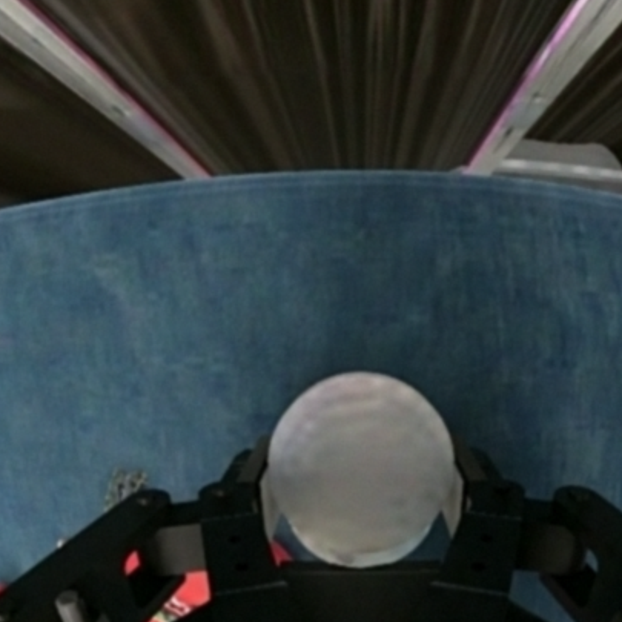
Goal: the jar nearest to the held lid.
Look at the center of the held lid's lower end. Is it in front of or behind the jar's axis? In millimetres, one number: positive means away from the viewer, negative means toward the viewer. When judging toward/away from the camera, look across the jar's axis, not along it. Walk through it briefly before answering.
Leading end at [361, 460], jar at [361, 501]
Gap along the axis ≈ 5.0 mm
Pushed straight on, it lands at [361, 455]
Its miss has a component of 45.8 px toward the viewer
Scale that way ≈ 3.08 px/mm
Offset = 45.8 / 3.08 = 14.9 mm
Final answer: -14.9
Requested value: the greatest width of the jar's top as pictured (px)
155 px
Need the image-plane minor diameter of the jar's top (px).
143 px
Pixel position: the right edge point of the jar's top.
[438, 501]
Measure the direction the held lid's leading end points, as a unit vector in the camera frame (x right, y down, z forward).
[0.05, -0.12, 0.99]
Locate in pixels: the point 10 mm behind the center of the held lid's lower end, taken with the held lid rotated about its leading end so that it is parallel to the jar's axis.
[360, 470]
